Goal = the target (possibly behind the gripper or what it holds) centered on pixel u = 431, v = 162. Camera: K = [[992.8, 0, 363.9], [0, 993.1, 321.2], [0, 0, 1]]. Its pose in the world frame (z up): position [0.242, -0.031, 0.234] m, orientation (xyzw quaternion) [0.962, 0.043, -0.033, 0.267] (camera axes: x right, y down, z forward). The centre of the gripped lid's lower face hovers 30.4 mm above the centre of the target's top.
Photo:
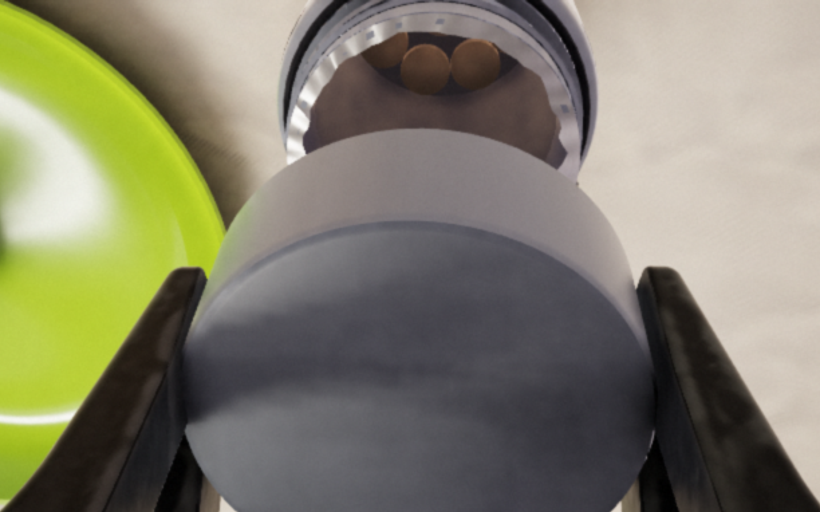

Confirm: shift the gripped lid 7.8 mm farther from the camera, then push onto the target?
No. That move goes the wrong way. Swing the gripped lid's back end 5° closer to the camera, pivoting on its leading end. Move the gripped lid 7.8 mm closer to the camera. Then guide it straight on.

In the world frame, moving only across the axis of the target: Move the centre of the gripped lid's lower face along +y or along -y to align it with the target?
+y

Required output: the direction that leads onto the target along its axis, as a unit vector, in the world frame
[0.00, 0.00, -1.00]

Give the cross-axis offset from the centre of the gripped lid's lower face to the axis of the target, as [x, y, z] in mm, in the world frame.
[-0.2, 7.8, 0.0]

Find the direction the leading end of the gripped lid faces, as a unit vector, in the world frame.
[-0.01, 0.09, -1.00]

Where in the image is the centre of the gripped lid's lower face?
(419, 323)

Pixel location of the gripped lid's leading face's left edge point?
(211, 308)

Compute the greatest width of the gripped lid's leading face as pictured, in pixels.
425

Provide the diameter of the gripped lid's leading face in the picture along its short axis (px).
345

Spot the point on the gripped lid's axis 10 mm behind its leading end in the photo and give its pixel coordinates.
(415, 377)

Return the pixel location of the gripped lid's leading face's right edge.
(632, 338)

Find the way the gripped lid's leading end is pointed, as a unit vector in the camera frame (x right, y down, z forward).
[0.08, -0.58, 0.81]

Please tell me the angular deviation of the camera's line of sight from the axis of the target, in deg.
22

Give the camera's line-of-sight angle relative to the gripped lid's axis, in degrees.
36

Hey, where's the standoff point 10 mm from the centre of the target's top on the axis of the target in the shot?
(429, 191)

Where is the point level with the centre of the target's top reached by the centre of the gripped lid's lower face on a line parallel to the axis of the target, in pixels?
(427, 214)

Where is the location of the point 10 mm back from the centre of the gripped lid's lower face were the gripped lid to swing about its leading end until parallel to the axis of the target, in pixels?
(415, 371)
